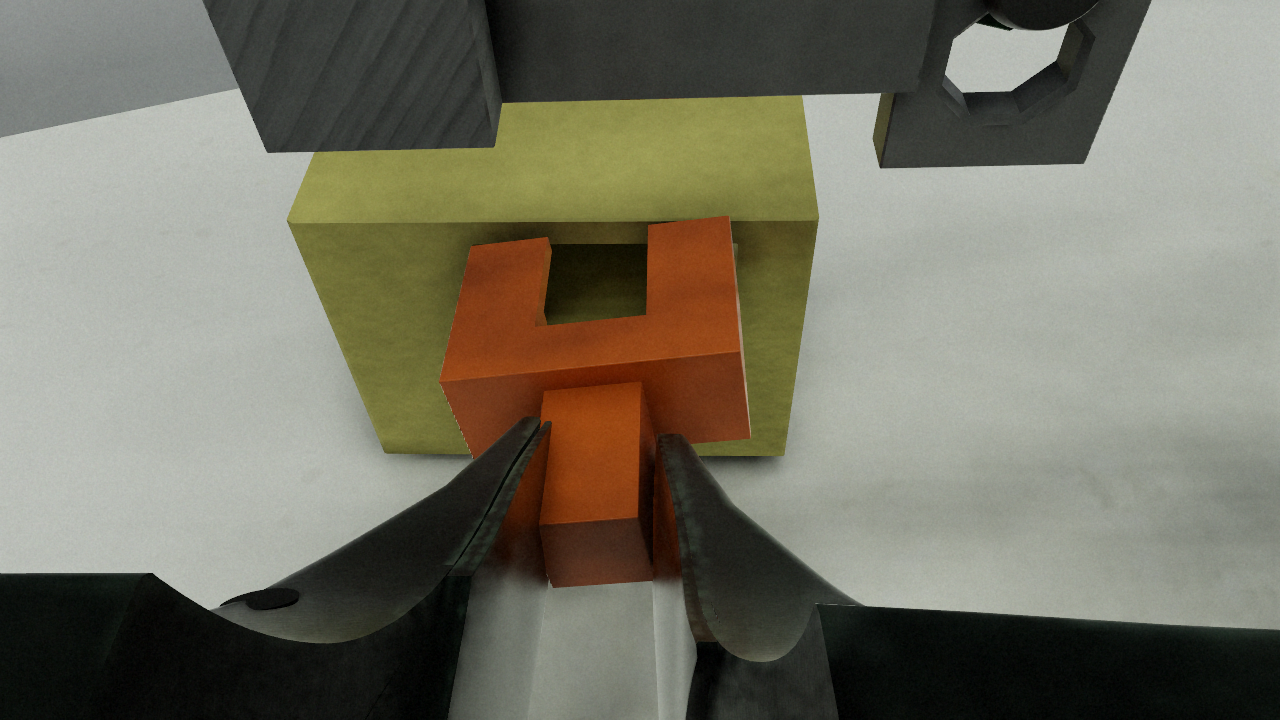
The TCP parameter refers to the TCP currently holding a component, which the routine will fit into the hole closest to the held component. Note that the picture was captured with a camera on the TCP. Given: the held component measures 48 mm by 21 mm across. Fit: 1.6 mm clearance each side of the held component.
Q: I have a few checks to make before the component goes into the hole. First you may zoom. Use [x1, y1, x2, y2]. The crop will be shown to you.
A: [250, 10, 920, 680]
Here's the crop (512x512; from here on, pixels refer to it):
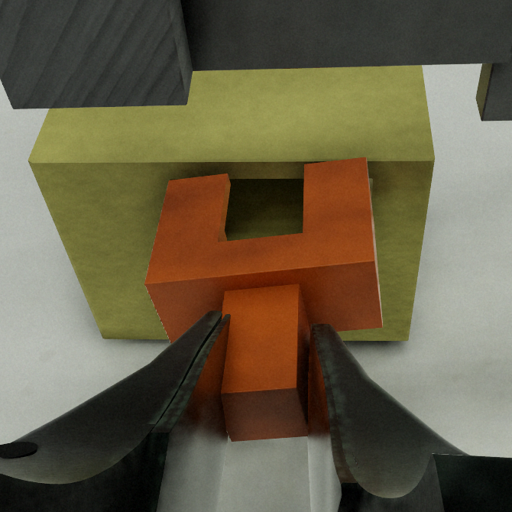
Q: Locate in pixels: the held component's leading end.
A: [273, 201]
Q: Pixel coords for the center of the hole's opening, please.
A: [273, 212]
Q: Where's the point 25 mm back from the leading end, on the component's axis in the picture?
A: [268, 273]
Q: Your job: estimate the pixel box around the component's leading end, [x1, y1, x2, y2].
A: [168, 156, 374, 242]
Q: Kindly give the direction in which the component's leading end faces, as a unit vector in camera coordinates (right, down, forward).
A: [0.02, -0.70, 0.71]
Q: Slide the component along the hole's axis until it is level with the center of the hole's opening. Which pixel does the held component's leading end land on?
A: [274, 185]
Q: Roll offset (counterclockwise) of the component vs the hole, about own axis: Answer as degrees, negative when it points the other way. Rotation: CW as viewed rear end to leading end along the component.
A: 7
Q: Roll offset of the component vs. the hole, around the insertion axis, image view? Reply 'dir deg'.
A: ccw 7
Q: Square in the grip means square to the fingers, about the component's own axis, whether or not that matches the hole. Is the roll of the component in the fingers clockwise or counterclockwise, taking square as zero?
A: Counterclockwise
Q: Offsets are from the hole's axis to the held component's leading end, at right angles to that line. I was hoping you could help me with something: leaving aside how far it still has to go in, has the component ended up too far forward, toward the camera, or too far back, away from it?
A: forward
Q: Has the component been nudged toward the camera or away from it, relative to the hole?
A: Toward it
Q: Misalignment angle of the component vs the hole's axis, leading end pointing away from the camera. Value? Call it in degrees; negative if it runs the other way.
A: 5
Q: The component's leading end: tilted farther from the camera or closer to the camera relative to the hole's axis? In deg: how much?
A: 5° farther
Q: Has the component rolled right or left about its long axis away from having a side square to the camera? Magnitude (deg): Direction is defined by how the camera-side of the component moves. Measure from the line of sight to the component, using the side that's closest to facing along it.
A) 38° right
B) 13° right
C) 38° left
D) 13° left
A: D
